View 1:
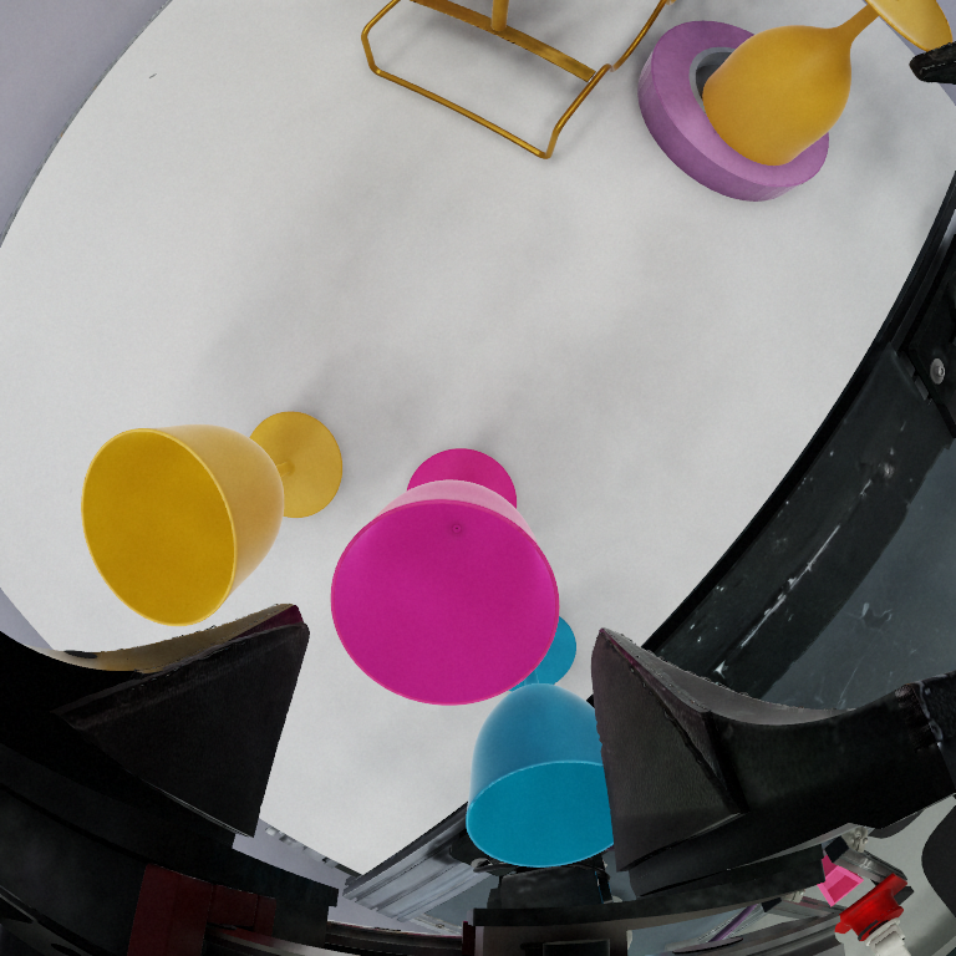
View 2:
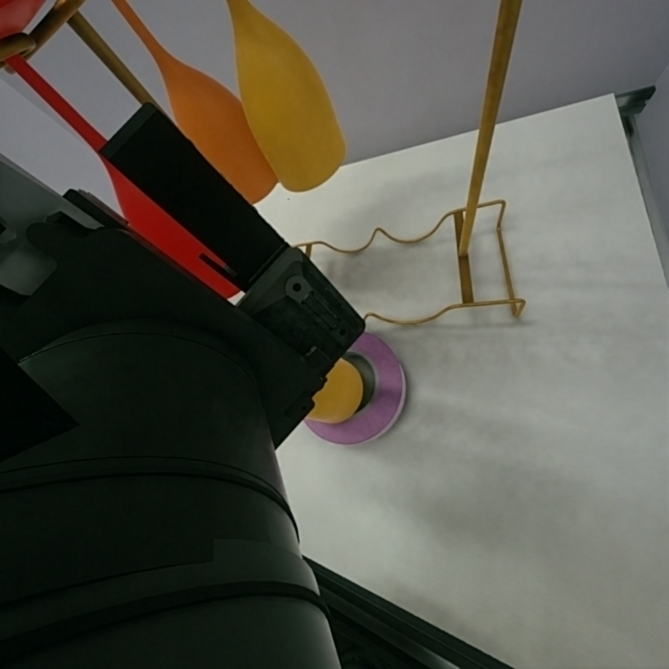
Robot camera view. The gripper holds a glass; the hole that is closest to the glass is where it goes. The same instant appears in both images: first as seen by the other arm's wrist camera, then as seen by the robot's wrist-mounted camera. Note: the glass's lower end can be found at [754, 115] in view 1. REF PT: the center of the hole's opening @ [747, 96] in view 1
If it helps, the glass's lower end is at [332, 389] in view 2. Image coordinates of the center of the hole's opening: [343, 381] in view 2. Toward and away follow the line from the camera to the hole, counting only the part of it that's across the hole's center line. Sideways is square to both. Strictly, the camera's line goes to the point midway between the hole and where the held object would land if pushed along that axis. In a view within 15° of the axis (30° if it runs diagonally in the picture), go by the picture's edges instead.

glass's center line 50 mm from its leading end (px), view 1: [789, 83]
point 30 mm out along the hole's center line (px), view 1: [767, 77]
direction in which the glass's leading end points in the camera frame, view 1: [0.02, -0.19, 0.98]
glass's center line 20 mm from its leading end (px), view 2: [326, 387]
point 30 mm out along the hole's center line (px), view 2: [335, 377]
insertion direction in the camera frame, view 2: [0.37, 0.35, 0.86]
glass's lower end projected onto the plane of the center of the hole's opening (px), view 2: [333, 389]
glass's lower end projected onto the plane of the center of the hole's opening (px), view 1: [753, 116]
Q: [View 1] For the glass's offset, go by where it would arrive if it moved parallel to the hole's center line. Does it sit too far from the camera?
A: No.
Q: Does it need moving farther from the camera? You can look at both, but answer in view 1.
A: Yes.
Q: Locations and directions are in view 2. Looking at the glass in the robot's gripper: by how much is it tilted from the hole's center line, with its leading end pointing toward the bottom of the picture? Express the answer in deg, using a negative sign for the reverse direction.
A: 0
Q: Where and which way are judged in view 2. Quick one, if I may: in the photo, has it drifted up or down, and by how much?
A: Down, 15.1 mm
